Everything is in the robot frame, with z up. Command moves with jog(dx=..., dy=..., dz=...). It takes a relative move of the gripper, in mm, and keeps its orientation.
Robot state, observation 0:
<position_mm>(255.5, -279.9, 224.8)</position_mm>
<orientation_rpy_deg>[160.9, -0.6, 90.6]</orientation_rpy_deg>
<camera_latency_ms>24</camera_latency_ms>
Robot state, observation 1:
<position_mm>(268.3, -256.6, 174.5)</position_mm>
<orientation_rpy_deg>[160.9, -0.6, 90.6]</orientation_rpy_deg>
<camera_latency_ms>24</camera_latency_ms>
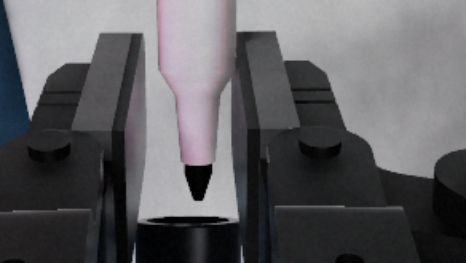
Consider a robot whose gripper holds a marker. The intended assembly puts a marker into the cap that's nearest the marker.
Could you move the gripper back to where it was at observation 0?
jog(dx=-12.8, dy=-23.3, dz=50.3)
